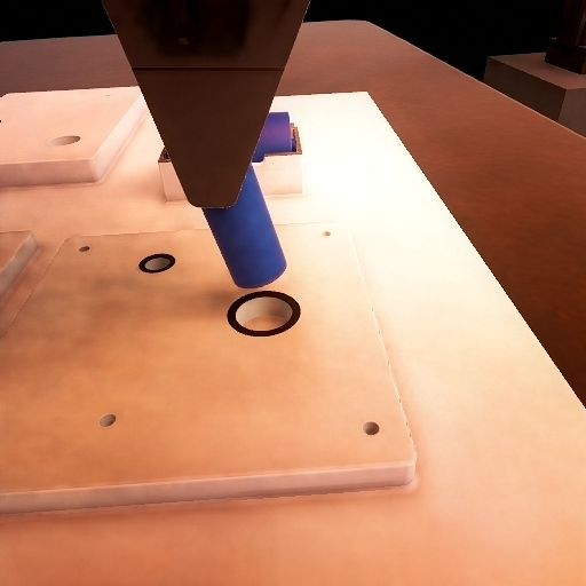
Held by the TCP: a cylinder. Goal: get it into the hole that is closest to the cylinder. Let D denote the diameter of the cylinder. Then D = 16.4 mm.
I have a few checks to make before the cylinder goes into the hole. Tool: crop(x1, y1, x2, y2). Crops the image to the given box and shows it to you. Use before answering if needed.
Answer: crop(140, 190, 340, 390)
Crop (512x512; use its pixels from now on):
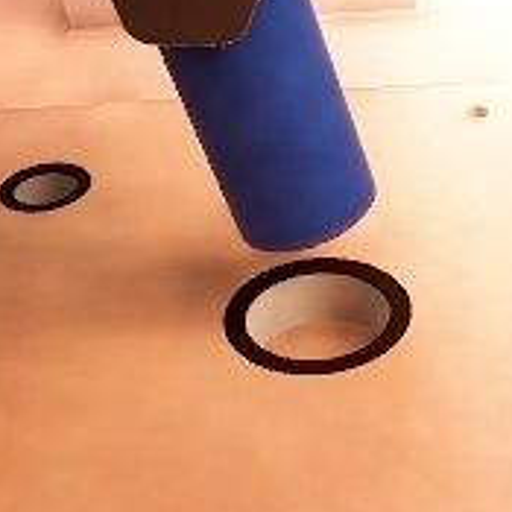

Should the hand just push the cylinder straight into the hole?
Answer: Not yet. Swing the cylinder's top 14 deg to the right, pivoting on its bottom. Shift the cylinder 2.8 mm nearer to the camera. Then push it straight in.
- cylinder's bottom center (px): (308, 210)
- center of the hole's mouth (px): (317, 312)
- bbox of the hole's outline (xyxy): [244, 269, 389, 360]
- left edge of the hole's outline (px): (244, 319)
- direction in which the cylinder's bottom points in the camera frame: [0.28, 0.78, 0.57]
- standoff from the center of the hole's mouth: 12.6 mm
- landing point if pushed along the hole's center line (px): (317, 298)
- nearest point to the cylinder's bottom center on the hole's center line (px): (309, 224)
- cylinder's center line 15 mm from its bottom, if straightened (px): (297, 93)
